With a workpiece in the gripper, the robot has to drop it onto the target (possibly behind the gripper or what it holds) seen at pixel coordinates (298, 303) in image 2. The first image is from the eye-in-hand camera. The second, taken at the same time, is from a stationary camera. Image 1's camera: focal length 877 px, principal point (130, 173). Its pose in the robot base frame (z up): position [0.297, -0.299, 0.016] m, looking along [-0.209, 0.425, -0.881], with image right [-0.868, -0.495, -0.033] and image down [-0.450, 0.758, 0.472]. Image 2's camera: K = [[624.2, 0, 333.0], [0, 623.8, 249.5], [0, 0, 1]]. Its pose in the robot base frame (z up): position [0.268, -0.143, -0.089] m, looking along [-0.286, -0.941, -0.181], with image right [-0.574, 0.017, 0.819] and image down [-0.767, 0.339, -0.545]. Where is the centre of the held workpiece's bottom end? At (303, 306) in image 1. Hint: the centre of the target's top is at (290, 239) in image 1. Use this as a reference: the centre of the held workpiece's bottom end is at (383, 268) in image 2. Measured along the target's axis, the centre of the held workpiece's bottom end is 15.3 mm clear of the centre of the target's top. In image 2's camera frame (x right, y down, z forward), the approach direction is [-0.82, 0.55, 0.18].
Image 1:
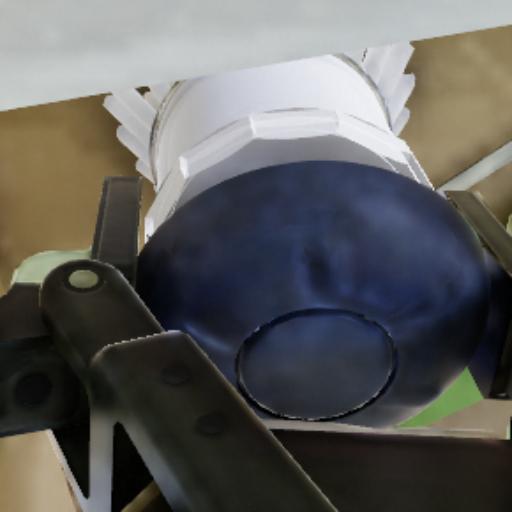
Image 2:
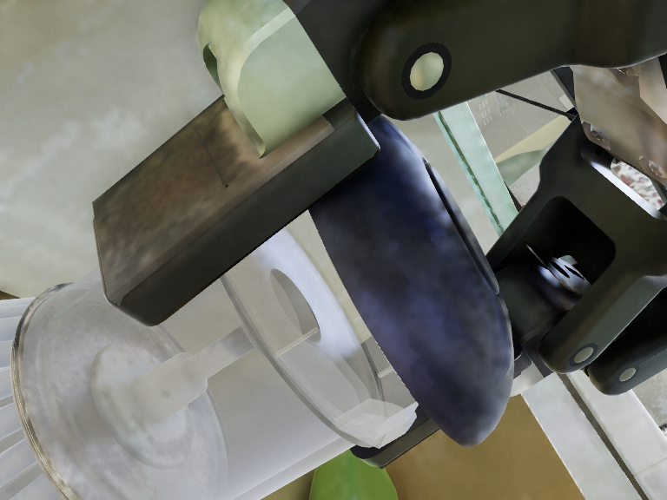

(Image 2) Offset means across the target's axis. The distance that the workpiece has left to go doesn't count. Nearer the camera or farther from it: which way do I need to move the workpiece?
Farther from it.
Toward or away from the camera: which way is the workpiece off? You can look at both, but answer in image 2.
Toward the camera
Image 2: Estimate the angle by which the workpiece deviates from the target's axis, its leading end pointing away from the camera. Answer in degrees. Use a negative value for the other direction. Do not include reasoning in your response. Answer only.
4
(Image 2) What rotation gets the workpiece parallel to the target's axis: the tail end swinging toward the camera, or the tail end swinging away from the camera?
away
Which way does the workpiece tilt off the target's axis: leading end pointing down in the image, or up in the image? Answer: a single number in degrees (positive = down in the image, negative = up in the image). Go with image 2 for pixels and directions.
-5
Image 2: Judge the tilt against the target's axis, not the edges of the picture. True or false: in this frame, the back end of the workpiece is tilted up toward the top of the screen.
False
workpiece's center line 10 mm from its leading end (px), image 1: (312, 350)
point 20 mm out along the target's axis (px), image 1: (306, 306)
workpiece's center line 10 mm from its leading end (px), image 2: (440, 239)
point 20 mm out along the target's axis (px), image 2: (399, 237)
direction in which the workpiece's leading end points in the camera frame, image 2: [-0.85, 0.46, 0.25]
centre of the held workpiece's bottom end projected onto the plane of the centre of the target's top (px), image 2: (305, 319)
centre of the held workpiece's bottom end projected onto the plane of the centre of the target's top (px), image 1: (291, 255)
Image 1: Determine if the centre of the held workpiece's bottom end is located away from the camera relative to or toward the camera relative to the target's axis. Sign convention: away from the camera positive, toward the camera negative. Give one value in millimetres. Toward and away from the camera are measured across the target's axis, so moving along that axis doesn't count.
3.4
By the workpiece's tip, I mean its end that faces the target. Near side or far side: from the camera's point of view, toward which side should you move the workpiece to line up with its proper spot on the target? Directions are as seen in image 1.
Near side
